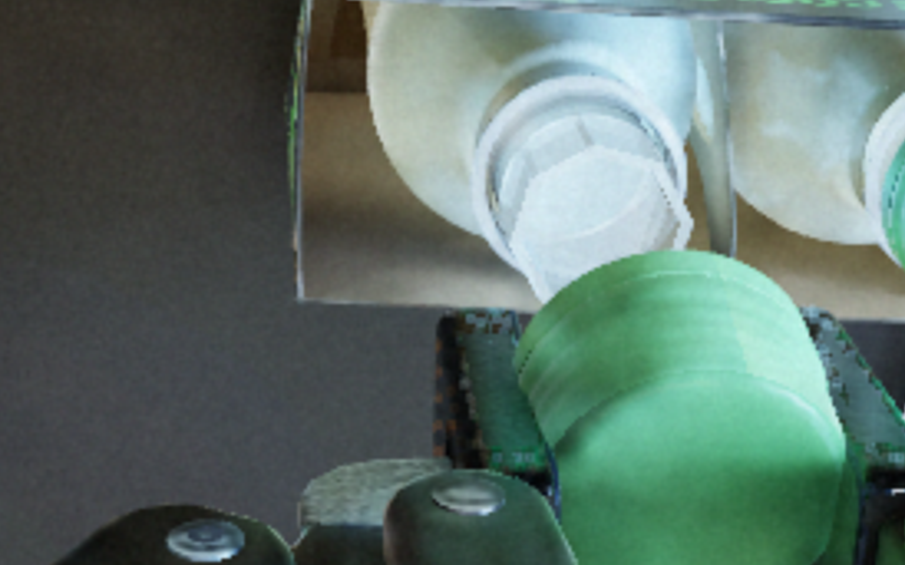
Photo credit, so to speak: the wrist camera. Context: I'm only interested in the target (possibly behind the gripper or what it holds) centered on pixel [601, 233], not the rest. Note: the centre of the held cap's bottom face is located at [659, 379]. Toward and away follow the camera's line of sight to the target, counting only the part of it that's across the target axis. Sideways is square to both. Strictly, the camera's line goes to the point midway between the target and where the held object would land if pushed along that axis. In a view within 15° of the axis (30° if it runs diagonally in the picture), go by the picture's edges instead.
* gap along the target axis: 53.3 mm
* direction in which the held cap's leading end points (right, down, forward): [-0.04, -0.58, 0.82]
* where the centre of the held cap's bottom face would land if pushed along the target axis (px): [577, 192]

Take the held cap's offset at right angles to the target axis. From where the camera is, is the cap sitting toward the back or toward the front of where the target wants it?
front

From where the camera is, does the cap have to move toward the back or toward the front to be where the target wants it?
back

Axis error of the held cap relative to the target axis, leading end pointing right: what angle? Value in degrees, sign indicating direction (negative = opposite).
5

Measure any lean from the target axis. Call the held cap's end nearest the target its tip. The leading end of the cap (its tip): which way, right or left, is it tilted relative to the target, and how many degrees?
Right, 5°
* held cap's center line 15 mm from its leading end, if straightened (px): [692, 454]

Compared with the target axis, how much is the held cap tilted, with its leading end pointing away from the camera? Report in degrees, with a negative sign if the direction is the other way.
-10

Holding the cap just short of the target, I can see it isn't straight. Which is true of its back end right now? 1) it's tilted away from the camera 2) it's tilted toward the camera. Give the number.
1
